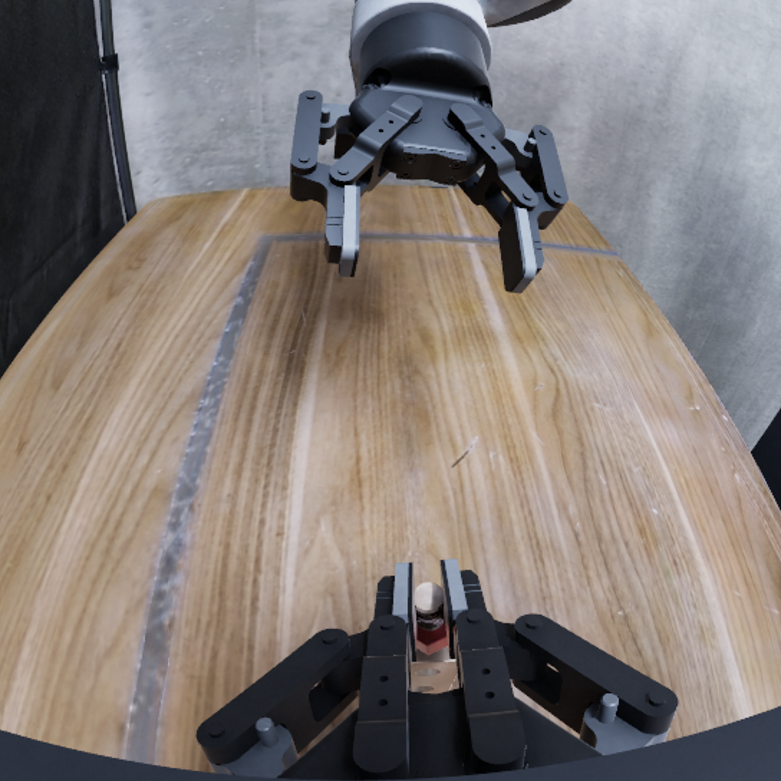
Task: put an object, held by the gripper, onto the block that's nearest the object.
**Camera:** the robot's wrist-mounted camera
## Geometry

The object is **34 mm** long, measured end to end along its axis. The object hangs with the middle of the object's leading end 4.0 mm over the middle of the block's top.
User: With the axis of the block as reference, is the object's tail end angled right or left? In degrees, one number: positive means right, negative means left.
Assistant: -7
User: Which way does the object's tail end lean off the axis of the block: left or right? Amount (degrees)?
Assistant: left, 7 degrees
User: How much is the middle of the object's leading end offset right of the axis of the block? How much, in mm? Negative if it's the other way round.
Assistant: 0.3
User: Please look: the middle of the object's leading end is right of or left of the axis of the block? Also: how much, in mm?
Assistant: right, 0.3 mm
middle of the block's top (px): (428, 631)
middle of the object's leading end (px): (430, 628)
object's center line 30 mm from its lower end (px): (428, 599)
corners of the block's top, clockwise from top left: (393, 601), (459, 599), (465, 660), (396, 663)
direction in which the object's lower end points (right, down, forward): [0.08, 0.67, 0.74]
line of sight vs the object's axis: 22 degrees
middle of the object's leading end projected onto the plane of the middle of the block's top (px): (429, 631)
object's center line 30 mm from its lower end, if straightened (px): (437, 600)
